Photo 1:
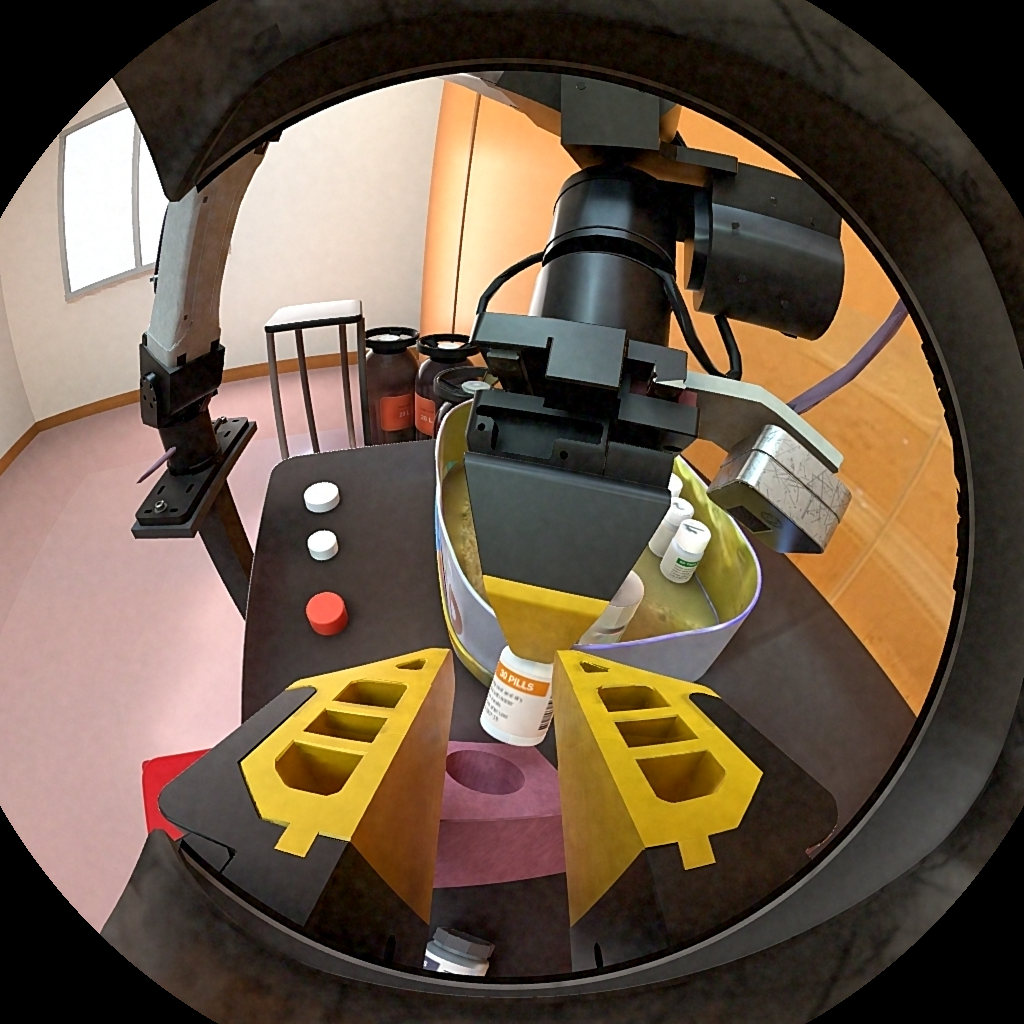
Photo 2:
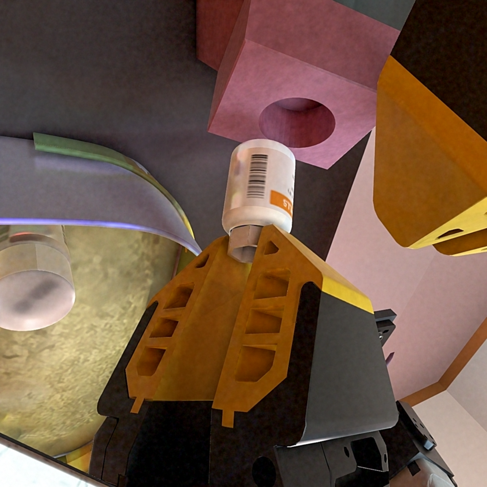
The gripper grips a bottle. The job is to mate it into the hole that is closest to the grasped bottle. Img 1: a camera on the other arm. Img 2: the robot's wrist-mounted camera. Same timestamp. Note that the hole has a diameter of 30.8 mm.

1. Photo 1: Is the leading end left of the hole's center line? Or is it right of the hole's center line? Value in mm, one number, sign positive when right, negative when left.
5
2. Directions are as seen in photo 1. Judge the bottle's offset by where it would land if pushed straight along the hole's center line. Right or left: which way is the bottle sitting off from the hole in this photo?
right
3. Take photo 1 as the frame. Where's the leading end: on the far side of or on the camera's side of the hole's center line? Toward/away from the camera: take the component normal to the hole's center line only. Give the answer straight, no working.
far side
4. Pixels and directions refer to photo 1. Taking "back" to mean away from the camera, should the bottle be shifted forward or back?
forward
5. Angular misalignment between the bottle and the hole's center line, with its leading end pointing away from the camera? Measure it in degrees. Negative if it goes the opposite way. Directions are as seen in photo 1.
3
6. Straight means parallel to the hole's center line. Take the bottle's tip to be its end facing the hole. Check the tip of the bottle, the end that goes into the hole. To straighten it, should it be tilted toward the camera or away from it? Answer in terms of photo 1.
Toward the camera
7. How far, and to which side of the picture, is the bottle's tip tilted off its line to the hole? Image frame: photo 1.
2° to the left
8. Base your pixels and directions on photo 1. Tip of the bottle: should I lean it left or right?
Right.
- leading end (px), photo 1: (511, 729)
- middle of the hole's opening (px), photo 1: (484, 770)
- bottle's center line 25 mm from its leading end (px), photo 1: (531, 673)
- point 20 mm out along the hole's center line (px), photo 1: (498, 726)
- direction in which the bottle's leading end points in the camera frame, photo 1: [-0.29, 0.96, -0.03]
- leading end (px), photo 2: (263, 158)
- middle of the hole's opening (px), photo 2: (296, 125)
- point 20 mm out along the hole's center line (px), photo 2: (292, 167)
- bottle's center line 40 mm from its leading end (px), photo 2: (253, 250)
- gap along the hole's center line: 15 mm
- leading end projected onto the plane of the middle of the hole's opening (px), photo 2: (267, 127)
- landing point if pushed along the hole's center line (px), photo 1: (501, 761)
